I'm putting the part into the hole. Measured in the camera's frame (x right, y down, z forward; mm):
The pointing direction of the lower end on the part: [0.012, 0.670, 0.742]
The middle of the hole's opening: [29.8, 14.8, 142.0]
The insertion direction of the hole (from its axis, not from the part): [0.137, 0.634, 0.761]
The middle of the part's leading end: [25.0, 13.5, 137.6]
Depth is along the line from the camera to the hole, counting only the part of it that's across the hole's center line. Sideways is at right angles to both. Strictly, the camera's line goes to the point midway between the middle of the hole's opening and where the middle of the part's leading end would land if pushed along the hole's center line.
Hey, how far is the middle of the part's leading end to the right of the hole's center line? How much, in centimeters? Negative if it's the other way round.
-0.4

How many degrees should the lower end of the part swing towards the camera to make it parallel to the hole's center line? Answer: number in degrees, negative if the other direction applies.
-3

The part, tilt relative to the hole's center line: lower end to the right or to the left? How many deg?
Left, 7 degrees

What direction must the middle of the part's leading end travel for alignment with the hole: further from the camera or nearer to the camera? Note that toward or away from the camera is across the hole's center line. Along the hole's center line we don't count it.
Further
